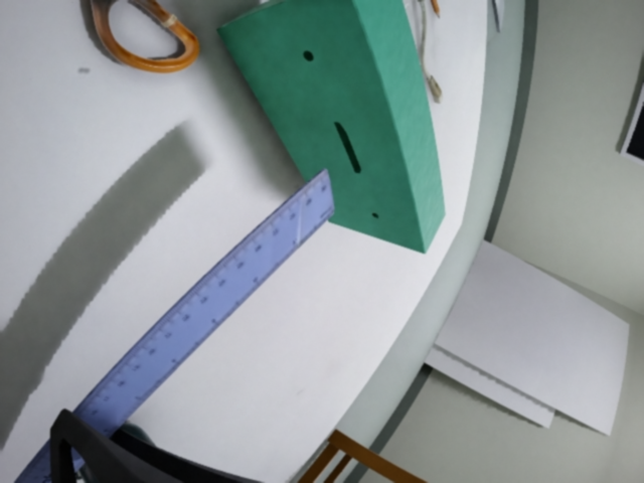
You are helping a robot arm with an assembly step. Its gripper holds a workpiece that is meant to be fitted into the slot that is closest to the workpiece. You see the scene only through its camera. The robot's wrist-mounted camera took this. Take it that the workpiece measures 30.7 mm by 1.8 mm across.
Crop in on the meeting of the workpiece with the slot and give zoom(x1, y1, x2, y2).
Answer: zoom(60, 70, 430, 440)
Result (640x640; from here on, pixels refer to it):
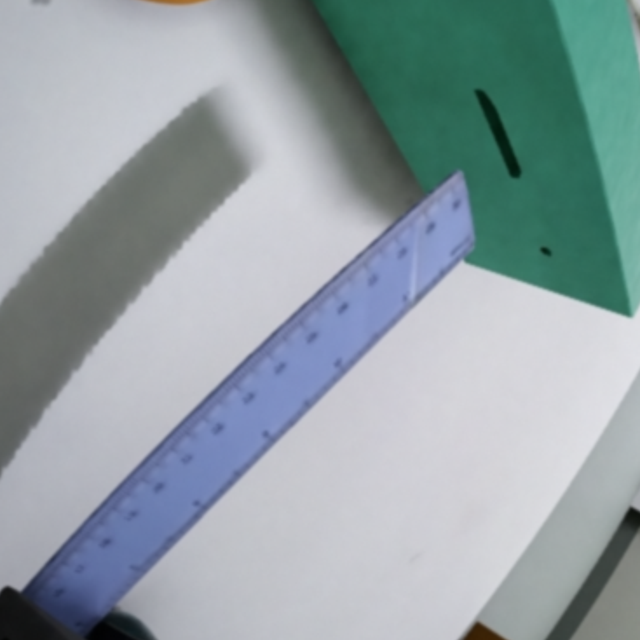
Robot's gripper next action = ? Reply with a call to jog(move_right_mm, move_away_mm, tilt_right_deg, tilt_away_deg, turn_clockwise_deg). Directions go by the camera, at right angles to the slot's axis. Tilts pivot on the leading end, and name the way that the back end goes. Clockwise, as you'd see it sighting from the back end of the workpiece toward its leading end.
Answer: jog(-5.8, -2.2, 9, 1, -11)
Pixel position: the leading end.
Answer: (470, 208)
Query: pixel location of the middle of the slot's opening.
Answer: (500, 136)
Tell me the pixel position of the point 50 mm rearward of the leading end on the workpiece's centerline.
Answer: (337, 332)
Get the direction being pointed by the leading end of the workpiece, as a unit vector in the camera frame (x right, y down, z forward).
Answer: [0.66, -0.66, 0.36]
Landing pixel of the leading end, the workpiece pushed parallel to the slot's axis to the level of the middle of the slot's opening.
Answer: (513, 152)
